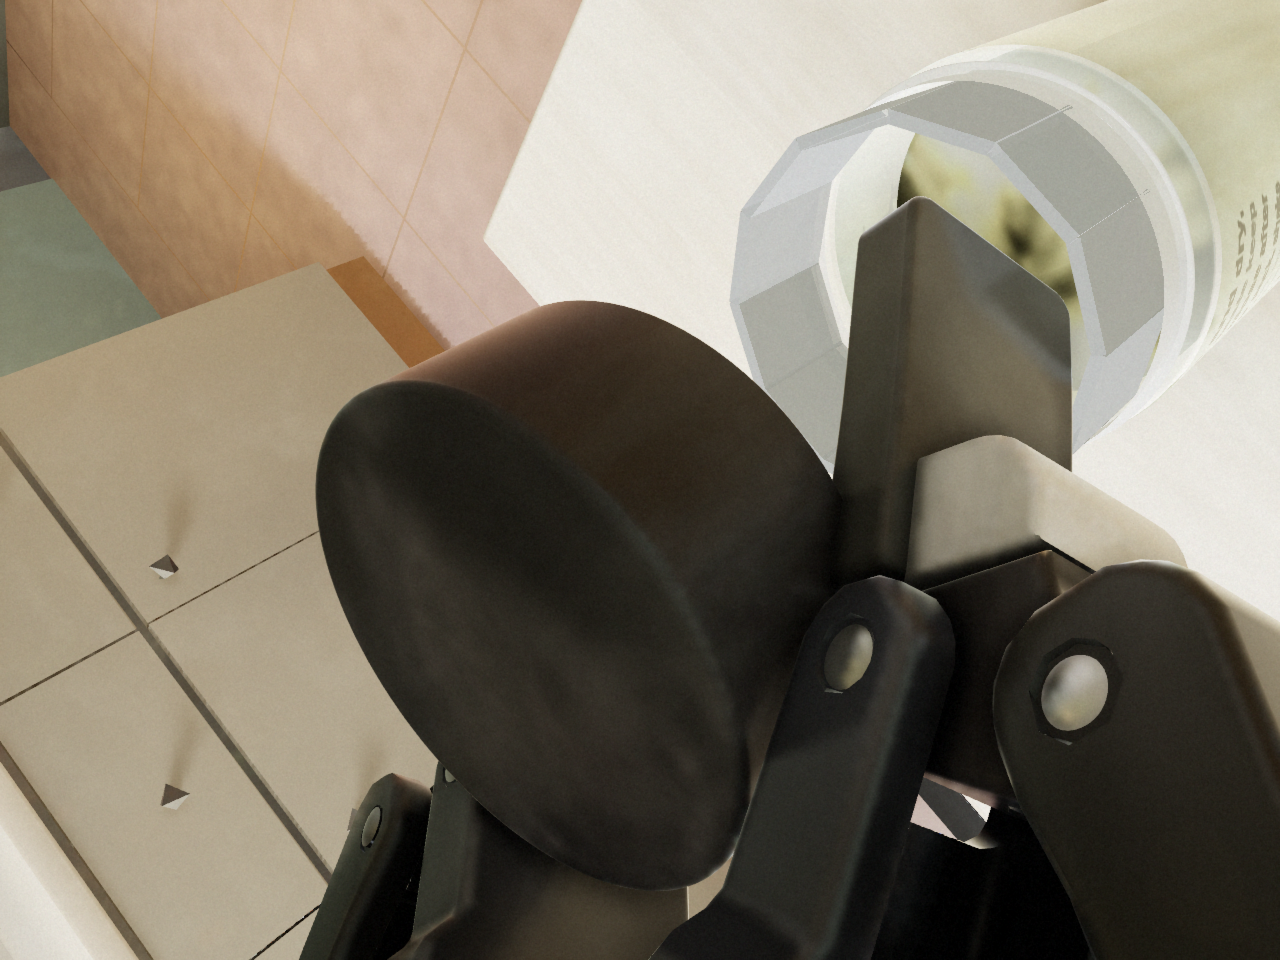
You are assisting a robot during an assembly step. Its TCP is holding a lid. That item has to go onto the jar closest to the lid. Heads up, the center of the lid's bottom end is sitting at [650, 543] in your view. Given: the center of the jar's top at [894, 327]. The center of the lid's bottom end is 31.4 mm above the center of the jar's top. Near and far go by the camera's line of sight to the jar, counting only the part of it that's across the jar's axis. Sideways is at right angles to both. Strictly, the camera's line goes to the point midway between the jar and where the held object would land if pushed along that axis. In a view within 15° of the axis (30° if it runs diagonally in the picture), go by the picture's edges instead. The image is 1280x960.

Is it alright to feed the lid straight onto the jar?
Not yet. Move the lid 4.5 mm toward the top of the picture and 13.4 mm to the near side. Then guide it straight on.
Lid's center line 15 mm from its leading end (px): [541, 626]
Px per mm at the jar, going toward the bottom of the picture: 9.7
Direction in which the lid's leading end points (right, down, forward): [0.63, -0.44, 0.64]
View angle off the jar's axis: 37°
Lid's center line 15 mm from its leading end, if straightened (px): [536, 621]
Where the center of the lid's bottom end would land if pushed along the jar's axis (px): [834, 417]
